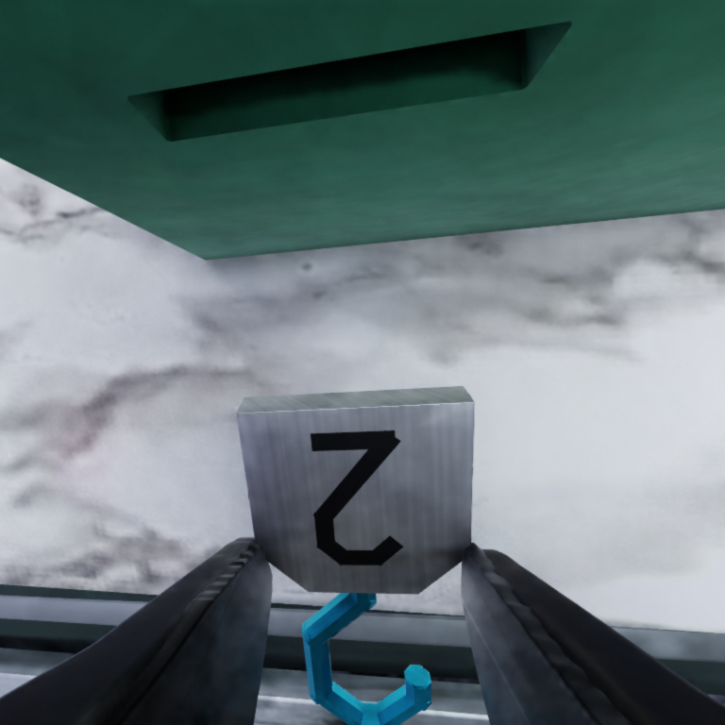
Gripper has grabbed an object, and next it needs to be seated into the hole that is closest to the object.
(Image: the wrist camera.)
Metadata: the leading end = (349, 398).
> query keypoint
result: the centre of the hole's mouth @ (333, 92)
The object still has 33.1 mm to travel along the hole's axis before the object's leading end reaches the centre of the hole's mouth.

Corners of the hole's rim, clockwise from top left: (124, 96), (575, 20), (525, 89), (168, 142)
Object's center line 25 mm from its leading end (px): (358, 537)
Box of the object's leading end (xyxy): [235, 385, 475, 412]
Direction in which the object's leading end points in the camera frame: [-0.11, -0.95, -0.30]
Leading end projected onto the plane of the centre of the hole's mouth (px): (337, 173)
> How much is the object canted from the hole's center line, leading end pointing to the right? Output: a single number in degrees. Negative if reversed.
0
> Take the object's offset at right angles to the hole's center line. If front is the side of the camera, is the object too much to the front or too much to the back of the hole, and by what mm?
Too much to the back, 22.2 mm.
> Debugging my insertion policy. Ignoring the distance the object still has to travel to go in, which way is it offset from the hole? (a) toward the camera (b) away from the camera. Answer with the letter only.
b
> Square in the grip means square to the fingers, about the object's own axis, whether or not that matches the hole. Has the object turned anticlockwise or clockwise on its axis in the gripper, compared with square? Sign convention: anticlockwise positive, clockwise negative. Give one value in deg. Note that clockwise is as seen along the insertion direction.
-2
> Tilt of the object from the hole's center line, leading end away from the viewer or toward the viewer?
Toward
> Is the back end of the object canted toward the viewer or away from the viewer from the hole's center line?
Away
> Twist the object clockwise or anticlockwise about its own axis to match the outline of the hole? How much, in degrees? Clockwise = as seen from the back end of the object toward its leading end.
1 deg anticlockwise
